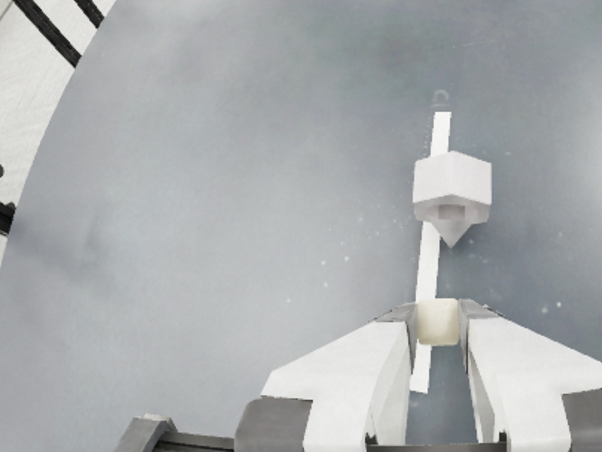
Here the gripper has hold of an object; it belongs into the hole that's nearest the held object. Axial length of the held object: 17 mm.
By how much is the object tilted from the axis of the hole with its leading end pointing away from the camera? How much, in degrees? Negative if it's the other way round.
0
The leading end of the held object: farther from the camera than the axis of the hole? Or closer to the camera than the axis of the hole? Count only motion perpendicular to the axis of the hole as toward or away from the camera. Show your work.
Leading end at (437, 299), hole at (451, 212)
Gap along the axis ≈ 32.6 mm
Pushed straight in, it lands at (440, 219)
Its miss has a component of 7.8 px farther from the camera
Scale that way ≈ 0.99 px/mm
Offset = 7.8 / 0.99 = 7.9 mm
Answer: farther
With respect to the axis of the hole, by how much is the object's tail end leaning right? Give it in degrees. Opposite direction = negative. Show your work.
Leading end at (437, 299)
10 mm back along its center line: (438, 325)
If it were straight, that would be at (436, 325)
The difference has a component of 1.7 px right
At about 2.67 px/mm, that's 1.7 / 2.67 = 0.6 mm
Its tail end leans asin(0.6 / 10) = 3° that way, so its leading end points left
Answer: +3
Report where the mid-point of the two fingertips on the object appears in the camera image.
(437, 308)
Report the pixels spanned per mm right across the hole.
2.6
